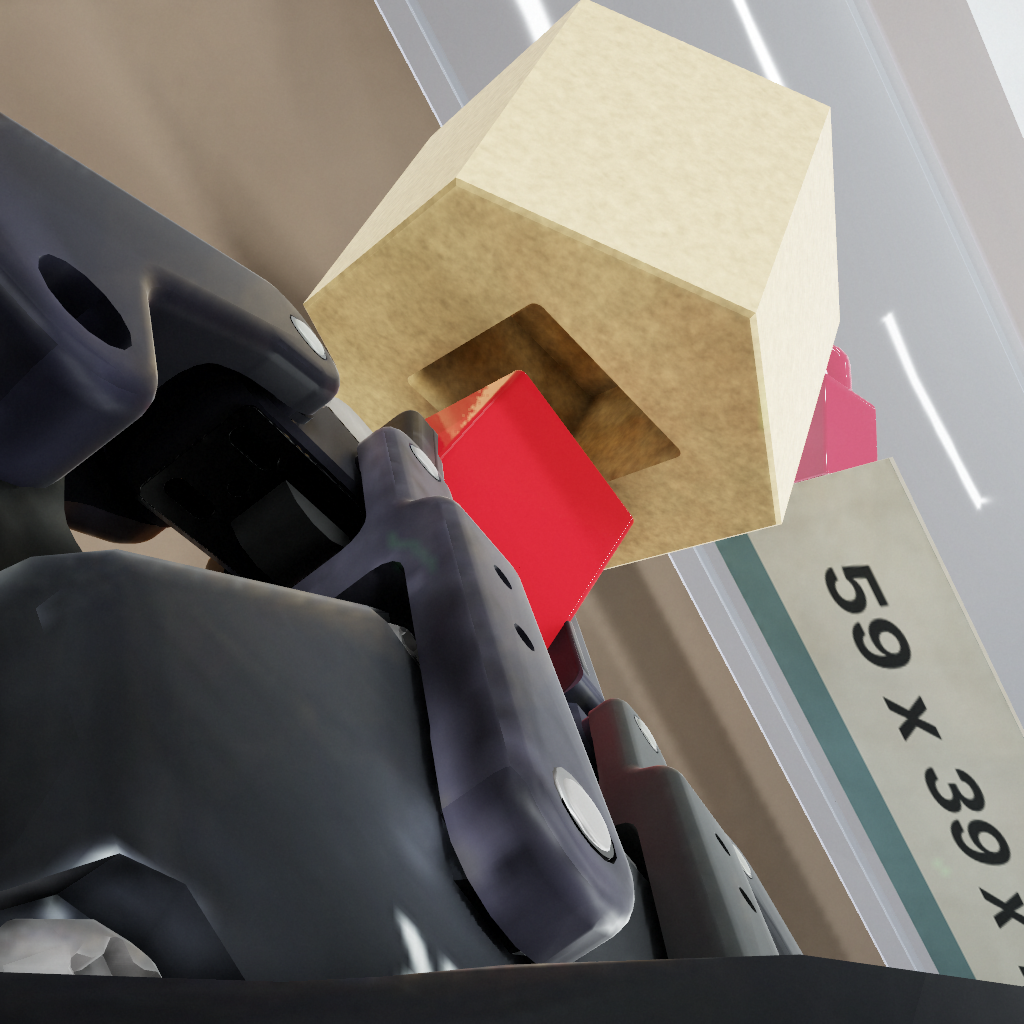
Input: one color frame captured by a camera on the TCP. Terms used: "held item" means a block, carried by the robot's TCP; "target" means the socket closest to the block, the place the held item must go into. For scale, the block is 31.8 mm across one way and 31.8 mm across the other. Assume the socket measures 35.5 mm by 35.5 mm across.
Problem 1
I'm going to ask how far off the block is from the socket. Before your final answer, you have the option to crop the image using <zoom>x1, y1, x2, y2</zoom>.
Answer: <zoom>210, 70, 770, 630</zoom>
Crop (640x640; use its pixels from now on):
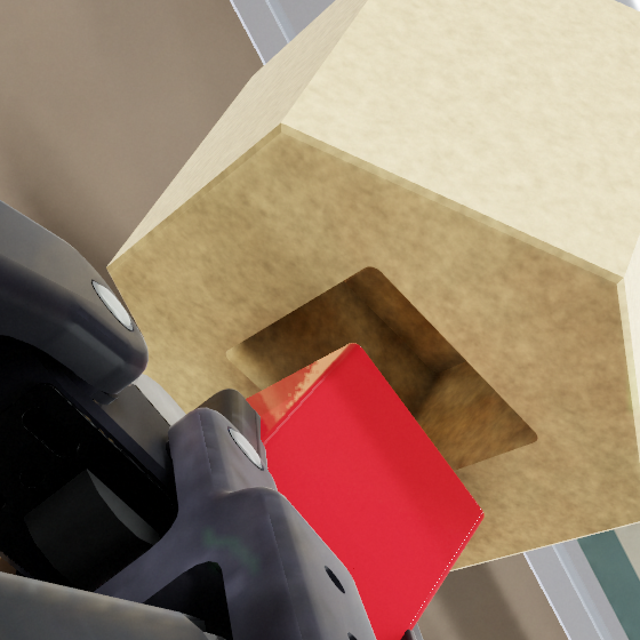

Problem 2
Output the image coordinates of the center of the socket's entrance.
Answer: [375, 395]

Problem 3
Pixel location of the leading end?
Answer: [350, 461]

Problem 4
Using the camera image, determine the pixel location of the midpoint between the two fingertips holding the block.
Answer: [267, 540]

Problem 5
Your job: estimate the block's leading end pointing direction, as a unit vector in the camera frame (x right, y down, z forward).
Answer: [0.48, -0.61, 0.63]

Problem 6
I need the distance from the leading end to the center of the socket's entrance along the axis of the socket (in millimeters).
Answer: 8 mm

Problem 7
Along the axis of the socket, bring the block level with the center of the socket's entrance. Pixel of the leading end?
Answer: [368, 424]

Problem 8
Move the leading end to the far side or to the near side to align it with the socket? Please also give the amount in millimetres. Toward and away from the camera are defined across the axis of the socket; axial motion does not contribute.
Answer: near side, 7 mm

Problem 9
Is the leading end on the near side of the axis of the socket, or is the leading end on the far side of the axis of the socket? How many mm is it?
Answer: far side, 7 mm

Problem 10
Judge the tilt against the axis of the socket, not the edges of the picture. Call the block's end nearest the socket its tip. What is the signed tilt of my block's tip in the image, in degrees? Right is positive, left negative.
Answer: 9°

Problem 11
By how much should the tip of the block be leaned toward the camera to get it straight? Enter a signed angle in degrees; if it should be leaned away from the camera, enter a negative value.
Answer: 7°

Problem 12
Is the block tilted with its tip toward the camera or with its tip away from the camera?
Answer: It's tilted 7° with its tip away from the camera.

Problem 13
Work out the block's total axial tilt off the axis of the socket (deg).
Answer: 12 degrees
